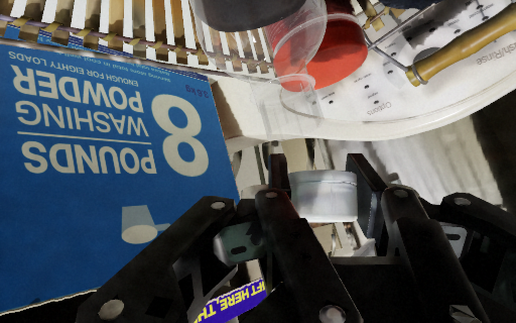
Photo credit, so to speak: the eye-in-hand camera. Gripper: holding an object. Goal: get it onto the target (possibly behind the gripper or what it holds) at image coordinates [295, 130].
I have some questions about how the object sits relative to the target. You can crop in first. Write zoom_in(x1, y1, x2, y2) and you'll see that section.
zoom_in(210, 90, 400, 280)
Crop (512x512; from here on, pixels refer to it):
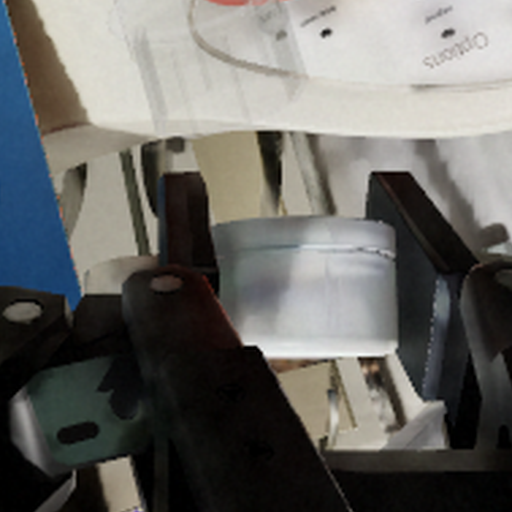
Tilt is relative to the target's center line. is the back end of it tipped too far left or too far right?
left
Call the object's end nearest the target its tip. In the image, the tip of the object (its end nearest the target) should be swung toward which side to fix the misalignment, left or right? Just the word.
left
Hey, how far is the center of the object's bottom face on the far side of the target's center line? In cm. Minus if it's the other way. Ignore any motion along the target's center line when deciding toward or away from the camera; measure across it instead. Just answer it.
0.3
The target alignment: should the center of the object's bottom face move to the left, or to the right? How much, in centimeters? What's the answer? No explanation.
0.4 cm left
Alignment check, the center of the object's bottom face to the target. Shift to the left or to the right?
Left
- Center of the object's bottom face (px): [295, 232]
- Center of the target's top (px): [230, 108]
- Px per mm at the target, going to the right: 6.1
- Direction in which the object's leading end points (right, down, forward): [0.00, -0.98, 0.20]
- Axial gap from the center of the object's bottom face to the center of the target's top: 2.2 cm
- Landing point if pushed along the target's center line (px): [257, 105]
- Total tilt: 14.6 degrees
